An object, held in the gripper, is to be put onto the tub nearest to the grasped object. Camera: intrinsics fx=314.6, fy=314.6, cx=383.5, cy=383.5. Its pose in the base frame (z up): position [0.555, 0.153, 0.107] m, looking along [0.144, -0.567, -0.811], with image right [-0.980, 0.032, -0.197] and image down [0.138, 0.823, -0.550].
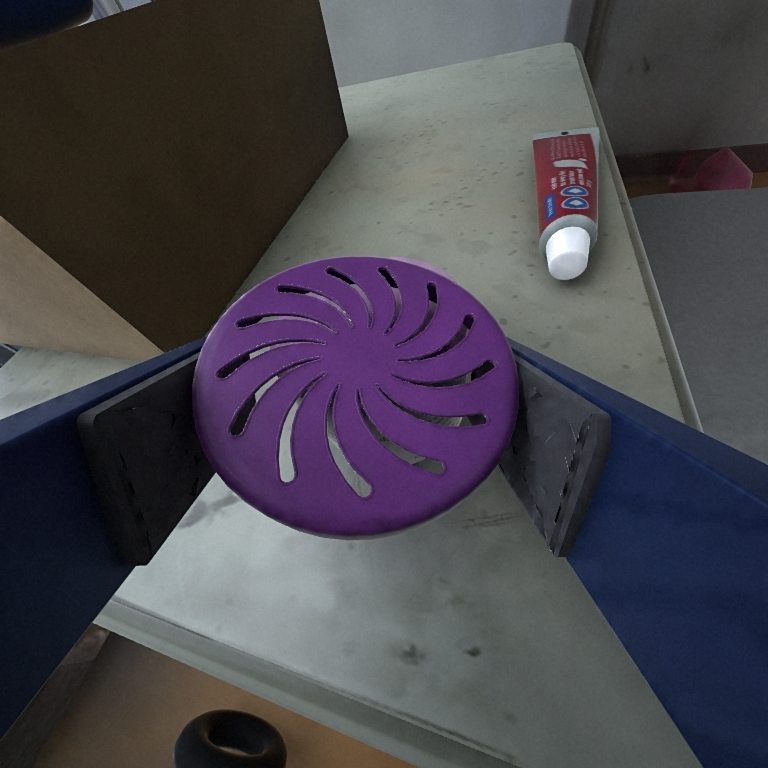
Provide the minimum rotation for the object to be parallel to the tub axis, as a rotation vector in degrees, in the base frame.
[4, 13, 0]
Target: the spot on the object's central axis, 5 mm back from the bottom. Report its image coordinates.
(360, 365)
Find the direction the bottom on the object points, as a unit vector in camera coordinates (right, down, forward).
[-0.04, 0.52, 0.86]
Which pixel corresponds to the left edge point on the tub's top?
(269, 356)
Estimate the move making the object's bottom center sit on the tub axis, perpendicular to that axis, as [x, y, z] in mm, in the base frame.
[1.2, -25.8, 0.0]
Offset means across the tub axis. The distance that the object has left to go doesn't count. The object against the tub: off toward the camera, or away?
toward the camera
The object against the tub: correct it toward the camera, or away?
away
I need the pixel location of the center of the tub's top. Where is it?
(364, 320)
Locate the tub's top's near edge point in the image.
(397, 399)
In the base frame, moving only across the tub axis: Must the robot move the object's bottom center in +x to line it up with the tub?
Yes
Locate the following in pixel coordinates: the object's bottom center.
(360, 378)
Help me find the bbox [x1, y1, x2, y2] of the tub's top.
[270, 257, 469, 408]
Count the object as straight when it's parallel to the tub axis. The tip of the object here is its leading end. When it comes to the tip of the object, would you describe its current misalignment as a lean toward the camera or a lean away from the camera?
Away
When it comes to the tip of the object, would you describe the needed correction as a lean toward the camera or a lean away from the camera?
Toward
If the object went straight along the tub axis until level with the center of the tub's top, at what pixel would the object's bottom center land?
(369, 397)
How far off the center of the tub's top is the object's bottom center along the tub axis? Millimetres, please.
7.7 mm
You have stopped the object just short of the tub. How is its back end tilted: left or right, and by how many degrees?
Right, 11.7°
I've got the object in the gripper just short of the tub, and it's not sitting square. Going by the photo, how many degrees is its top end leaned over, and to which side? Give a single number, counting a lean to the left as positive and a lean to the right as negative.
-11.7°
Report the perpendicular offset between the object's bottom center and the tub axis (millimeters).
25.8 mm
